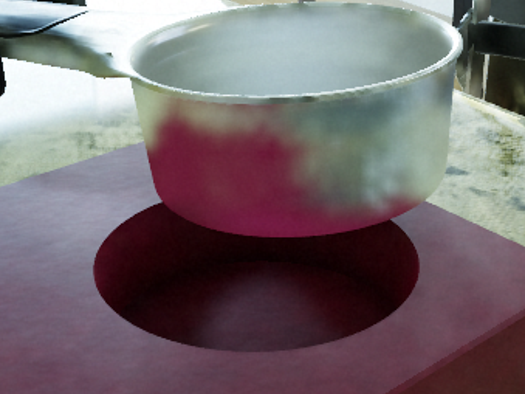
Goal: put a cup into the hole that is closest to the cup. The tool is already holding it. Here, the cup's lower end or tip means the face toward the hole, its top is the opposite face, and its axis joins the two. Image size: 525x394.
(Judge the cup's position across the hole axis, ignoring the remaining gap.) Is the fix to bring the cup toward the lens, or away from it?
Toward the lens, 15.7 mm.

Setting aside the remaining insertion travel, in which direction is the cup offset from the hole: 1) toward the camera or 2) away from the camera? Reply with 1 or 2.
2

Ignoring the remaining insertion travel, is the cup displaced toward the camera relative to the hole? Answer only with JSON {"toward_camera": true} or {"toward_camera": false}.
{"toward_camera": false}

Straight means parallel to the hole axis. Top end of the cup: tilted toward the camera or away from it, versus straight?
Away

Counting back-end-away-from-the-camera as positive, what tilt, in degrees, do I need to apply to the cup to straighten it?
-3 degrees

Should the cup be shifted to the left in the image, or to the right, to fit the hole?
It should be shifted to the left.

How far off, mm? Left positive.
-7.8 mm

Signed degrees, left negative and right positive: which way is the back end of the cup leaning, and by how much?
-4°
